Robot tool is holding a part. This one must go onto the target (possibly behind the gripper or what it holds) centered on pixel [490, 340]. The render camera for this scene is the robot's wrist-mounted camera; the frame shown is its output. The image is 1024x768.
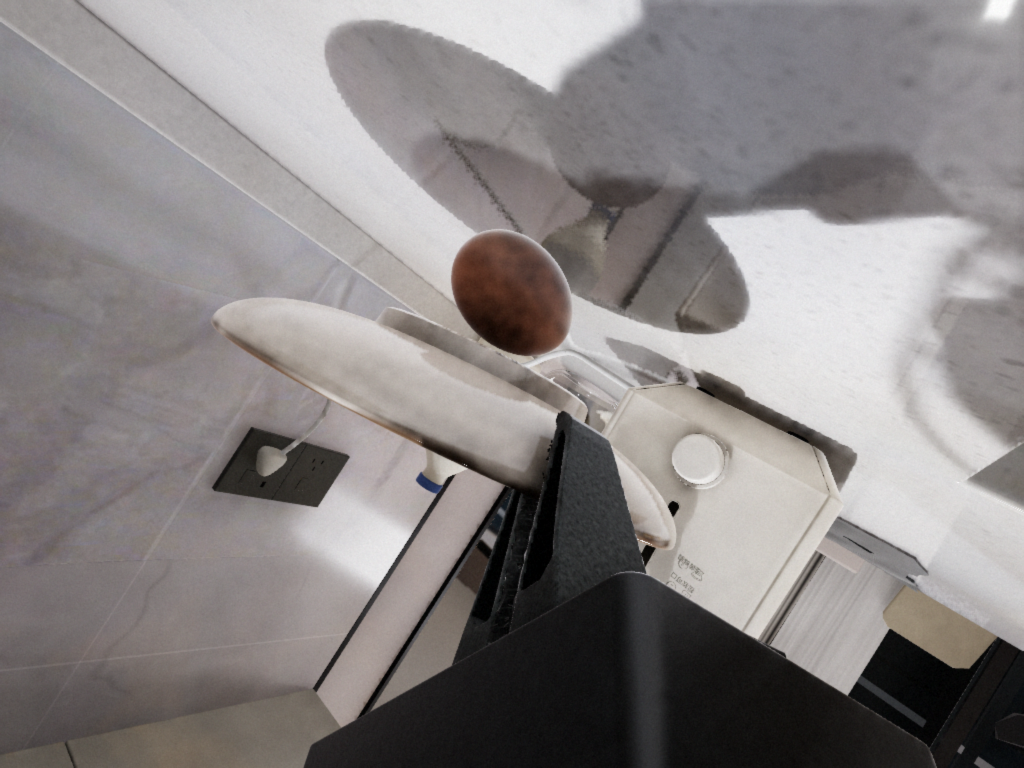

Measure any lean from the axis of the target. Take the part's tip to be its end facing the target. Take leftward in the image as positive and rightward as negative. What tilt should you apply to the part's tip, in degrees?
-6°
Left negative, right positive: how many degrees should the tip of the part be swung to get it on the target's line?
6°
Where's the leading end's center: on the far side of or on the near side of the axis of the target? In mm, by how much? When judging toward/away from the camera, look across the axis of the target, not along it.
Unclear from this view: probably between 24.0 mm to the near side and 1.0 mm to the far side. I'd look again from closer, or from another side.
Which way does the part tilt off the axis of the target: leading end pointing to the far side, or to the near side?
Far side
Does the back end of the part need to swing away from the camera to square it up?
Yes
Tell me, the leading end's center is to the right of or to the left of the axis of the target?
Right
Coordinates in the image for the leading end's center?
(489, 360)
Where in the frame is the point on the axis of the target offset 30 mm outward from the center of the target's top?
(450, 403)
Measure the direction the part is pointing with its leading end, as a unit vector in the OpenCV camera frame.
[0.45, -0.89, 0.07]
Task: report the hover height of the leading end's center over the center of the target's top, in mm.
7.3 mm
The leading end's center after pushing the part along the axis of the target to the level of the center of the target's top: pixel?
(499, 344)
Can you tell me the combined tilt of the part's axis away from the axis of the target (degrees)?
7°
